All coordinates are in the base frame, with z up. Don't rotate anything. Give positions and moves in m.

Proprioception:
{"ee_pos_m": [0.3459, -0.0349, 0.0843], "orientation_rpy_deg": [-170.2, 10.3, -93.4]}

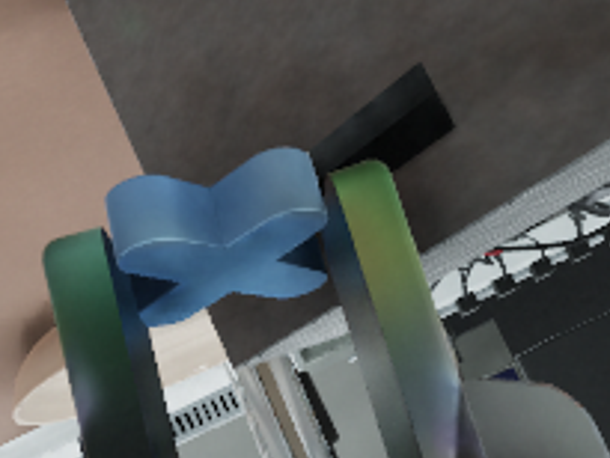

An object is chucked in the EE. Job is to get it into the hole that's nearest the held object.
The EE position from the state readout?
[0.3459, -0.0349, 0.0843]
